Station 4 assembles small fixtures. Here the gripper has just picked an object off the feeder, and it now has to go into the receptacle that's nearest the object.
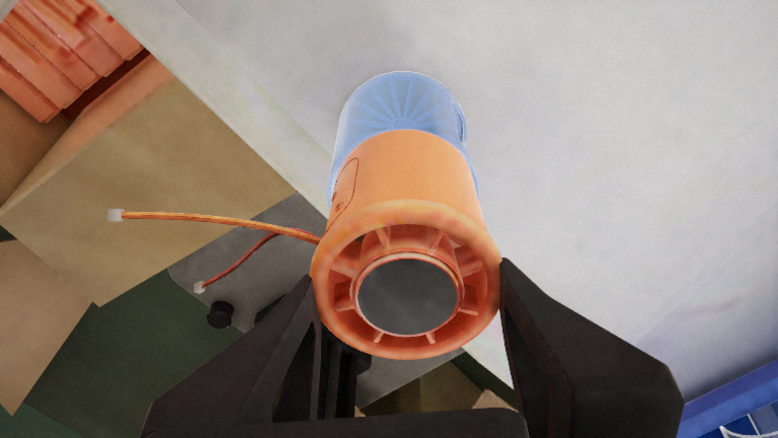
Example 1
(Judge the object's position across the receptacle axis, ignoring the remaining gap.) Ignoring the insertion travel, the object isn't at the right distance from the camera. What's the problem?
It's too close to the camera.
